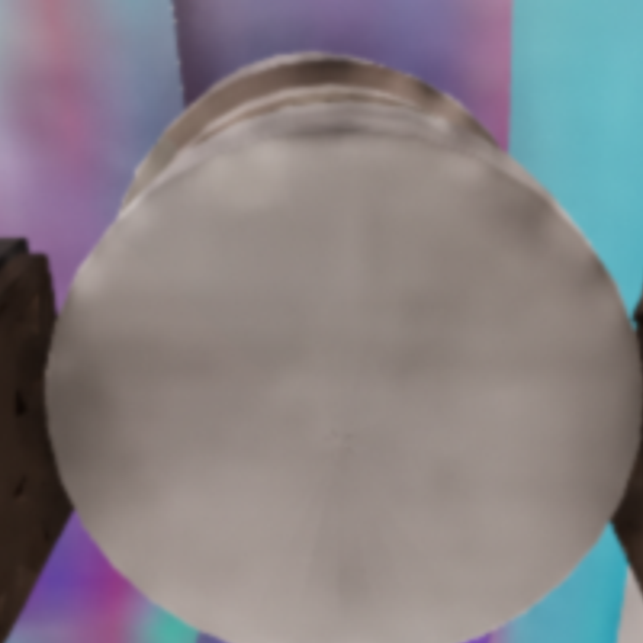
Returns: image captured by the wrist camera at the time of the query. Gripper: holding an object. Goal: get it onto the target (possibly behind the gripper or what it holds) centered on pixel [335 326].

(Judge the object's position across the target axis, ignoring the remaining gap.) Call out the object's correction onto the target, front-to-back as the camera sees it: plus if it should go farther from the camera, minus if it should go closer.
-2 mm

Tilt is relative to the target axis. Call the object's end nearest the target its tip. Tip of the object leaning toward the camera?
Yes

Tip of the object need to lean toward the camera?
No

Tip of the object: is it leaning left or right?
Right.

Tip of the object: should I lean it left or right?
Left.

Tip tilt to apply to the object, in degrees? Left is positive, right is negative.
+6°
